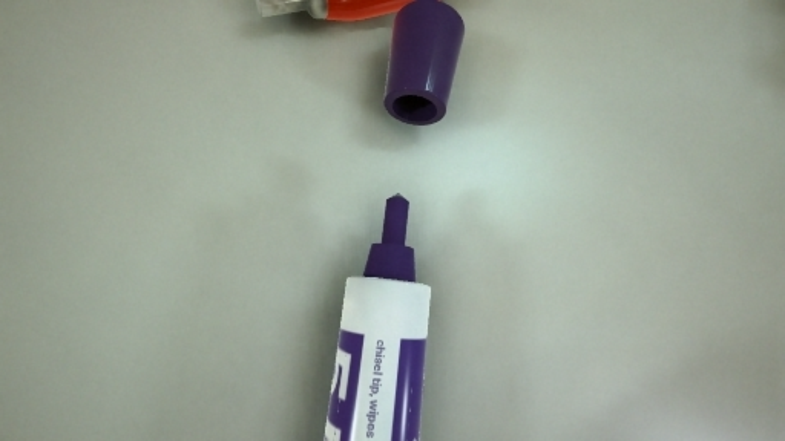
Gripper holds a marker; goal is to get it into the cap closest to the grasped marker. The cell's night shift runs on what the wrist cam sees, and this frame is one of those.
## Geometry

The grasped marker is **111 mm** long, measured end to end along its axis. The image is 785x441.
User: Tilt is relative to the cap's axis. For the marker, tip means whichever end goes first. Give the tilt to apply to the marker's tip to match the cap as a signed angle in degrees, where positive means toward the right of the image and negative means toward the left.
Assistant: +4°
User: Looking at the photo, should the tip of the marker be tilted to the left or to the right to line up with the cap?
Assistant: To the right.
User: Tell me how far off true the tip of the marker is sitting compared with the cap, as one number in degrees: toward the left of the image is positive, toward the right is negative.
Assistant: 4°
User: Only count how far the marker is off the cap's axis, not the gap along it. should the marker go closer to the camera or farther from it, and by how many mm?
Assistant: farther from the camera, 4.9 mm
